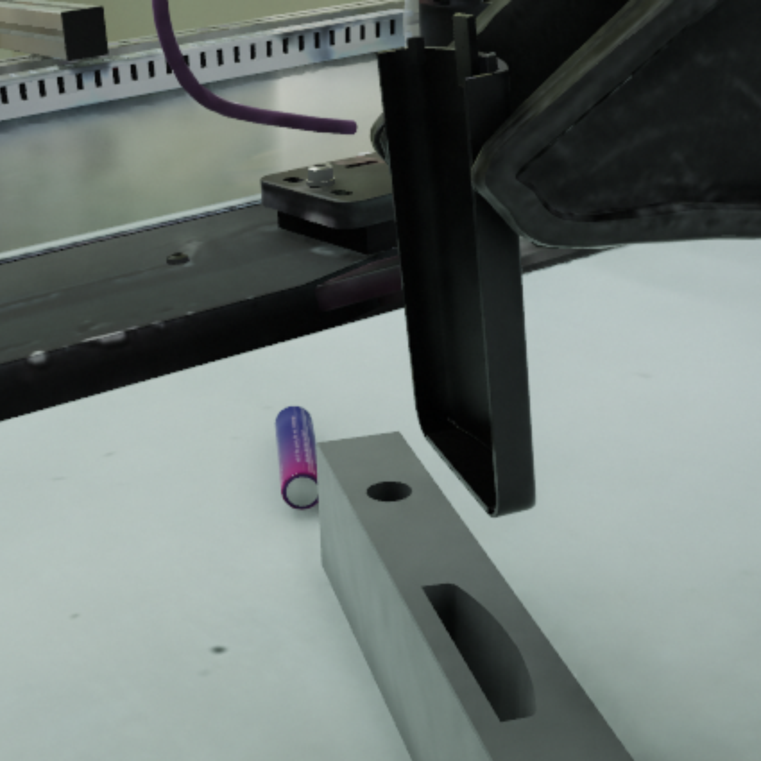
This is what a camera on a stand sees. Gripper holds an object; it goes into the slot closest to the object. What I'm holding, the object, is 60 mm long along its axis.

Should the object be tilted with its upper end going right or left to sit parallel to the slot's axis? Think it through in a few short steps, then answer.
Leading end at (483, 469)
50 mm back along its center line: (452, 106)
If it were straight, that would be at (491, 103)
The difference has a component of 39.7 px left
At about 8.22 px/mm, that's 39.7 / 8.22 = 4.8 mm
Its upper end leans asin(4.8 / 50) = 6° that way, so its leading end points right
Answer: Right
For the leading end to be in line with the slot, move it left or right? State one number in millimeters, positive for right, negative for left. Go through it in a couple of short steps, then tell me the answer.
Leading end at (483, 469), slot at (484, 644)
Gap along the axis ≈ 29.9 mm
Pushed straight in, it lands at (478, 643)
Its miss has a component of 6.1 px left
Scale that way ≈ 6.61 px/mm
Offset = 6.1 / 6.61 = 0.9 mm
Answer: +0.9
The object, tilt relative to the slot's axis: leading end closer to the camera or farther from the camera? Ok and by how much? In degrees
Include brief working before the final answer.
Leading end at (483, 469)
50 mm back along its center line: (452, 106)
If it were straight, that would be at (491, 103)
The difference has a component of 0.8 px farther from the camera
At about 1.5 px/mm, that's 0.8 / 1.5 = 0.5 mm
Its upper end leans asin(0.5 / 50) = 1° that way, so its leading end points closer to the camera
Answer: 1° closer
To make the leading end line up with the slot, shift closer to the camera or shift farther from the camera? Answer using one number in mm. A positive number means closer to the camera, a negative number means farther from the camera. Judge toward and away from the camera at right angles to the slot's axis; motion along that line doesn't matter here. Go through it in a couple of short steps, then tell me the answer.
Leading end at (483, 469), slot at (484, 644)
Gap along the axis ≈ 29.9 mm
Pushed straight in, it lands at (478, 643)
Its miss has a component of 0.5 px farther from the camera
Scale that way ≈ 3.53 px/mm
Offset = 0.5 / 3.53 = 0.1 mm
Answer: +0.1
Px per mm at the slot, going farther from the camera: 3.5
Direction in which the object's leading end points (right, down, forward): [0.18, 0.87, 0.46]
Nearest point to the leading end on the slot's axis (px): (489, 469)
